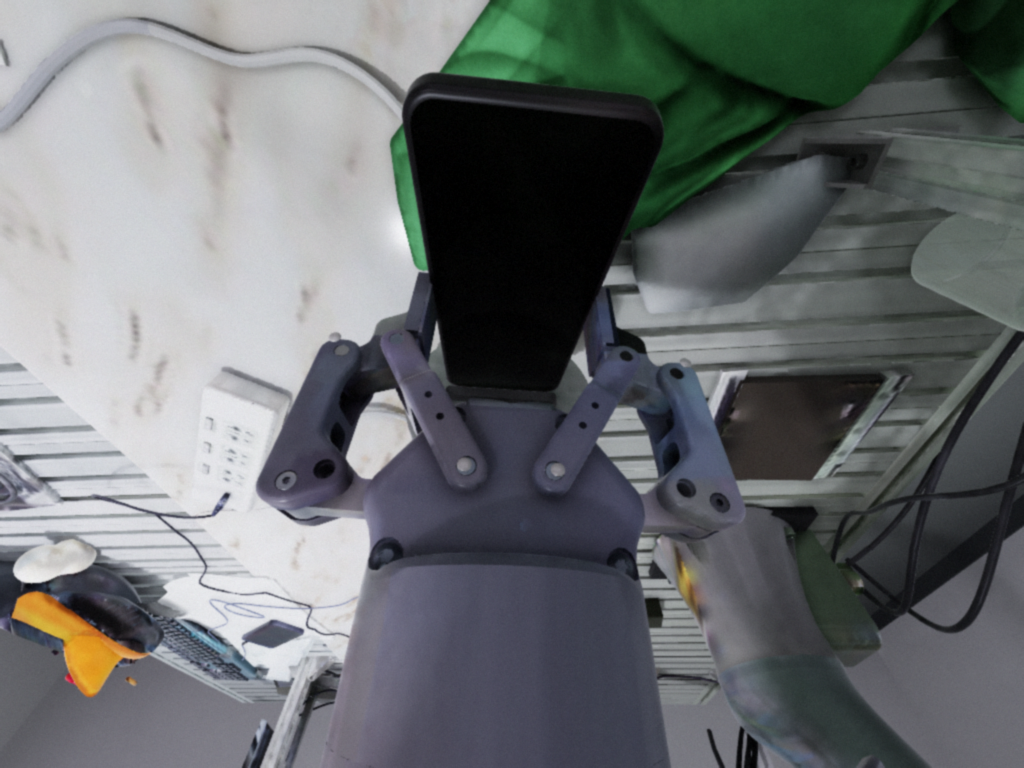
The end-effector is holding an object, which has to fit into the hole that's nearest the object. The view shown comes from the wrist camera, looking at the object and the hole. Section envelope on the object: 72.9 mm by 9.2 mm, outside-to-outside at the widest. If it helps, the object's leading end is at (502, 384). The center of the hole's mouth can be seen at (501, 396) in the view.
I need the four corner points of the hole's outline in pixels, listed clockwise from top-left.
(446, 385), (556, 393), (556, 407), (444, 400)
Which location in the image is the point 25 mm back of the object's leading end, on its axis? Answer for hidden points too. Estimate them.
(504, 366)
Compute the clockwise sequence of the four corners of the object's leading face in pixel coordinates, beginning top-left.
(456, 375), (549, 381), (549, 393), (454, 387)
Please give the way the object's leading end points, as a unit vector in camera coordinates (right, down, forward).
[-0.08, 0.44, 0.89]
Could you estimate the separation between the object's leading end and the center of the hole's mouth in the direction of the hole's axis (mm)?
7.6
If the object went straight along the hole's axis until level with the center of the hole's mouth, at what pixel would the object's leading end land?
(501, 391)
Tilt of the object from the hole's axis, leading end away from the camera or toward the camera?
Away
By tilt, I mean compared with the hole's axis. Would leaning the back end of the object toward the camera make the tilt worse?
Yes
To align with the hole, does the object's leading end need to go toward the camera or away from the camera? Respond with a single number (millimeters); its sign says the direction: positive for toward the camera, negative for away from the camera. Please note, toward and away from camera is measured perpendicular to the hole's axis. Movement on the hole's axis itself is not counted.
4.6
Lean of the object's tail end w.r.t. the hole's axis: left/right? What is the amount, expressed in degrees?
1° right
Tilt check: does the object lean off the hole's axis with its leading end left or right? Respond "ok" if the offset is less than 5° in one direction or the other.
ok
